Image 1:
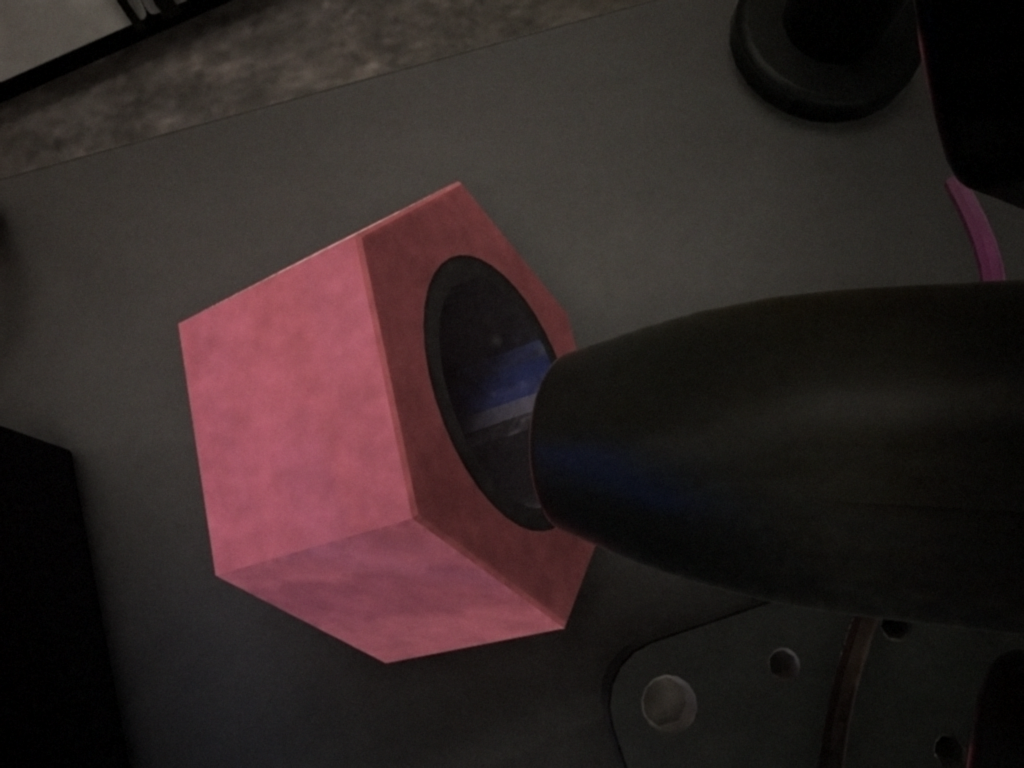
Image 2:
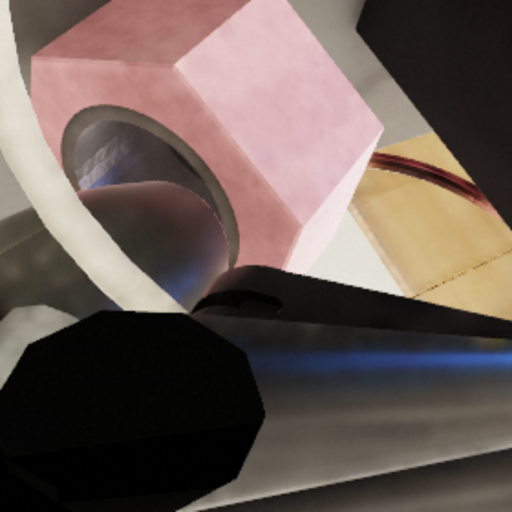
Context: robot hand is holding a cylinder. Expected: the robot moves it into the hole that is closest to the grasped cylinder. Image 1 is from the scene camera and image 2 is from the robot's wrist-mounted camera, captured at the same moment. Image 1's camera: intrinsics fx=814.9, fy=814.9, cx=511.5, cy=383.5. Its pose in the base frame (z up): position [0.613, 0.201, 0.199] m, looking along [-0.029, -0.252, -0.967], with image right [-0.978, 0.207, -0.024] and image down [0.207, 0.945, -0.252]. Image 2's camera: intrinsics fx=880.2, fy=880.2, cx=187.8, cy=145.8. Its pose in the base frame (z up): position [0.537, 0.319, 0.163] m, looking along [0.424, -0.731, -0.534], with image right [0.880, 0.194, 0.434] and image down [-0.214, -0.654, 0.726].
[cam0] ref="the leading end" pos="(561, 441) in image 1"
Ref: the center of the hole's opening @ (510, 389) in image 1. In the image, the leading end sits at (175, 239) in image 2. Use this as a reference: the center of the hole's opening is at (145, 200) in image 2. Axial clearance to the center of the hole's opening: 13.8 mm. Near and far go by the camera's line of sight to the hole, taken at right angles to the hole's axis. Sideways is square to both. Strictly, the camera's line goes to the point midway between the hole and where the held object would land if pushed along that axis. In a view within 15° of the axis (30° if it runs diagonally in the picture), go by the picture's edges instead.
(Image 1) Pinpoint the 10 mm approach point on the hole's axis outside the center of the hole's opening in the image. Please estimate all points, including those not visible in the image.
(562, 371)
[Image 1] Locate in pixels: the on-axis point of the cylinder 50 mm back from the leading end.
(960, 454)
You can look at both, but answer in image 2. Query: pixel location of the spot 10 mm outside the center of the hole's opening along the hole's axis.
(118, 227)
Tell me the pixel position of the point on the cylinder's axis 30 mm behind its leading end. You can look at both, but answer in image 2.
(82, 308)
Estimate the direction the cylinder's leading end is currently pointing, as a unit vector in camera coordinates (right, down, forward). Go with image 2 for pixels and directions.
[0.51, -0.30, 0.81]
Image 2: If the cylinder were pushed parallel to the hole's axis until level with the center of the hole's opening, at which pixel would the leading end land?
(214, 198)
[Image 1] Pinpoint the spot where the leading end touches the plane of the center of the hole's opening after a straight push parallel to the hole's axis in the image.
(481, 466)
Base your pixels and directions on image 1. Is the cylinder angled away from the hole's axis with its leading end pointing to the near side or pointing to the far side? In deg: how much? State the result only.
far side, 2.1 deg
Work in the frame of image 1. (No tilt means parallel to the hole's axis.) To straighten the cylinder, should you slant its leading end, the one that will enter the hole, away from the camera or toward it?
toward
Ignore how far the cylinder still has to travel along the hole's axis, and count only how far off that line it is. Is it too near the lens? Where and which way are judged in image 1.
Yes
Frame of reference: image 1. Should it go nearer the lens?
No
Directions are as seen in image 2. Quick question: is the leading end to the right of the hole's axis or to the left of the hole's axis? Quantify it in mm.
right, 10.1 mm
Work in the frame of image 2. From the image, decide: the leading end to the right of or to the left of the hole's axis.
right
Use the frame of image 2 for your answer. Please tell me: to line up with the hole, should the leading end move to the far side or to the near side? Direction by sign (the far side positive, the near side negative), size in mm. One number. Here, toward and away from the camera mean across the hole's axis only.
17.8
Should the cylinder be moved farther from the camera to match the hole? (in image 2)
Yes
